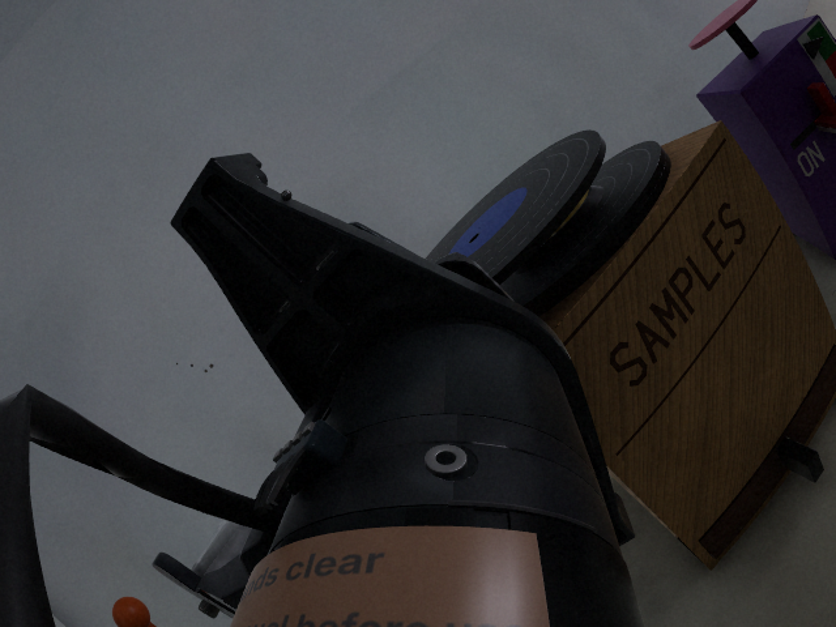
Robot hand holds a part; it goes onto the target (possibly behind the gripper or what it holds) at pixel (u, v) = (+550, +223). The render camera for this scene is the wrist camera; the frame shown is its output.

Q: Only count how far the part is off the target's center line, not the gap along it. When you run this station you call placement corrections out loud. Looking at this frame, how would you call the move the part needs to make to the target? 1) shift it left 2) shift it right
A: 2
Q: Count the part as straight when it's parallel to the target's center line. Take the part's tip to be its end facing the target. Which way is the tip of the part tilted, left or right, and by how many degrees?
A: Left, 2 degrees
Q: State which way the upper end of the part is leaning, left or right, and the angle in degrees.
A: Right, 2 degrees
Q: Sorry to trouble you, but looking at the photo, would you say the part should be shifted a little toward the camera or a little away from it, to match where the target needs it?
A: away
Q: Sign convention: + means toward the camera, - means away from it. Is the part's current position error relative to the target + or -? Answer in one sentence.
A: The error is +.
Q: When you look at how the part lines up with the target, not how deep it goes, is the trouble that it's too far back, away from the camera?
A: No
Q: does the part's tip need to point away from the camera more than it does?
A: no
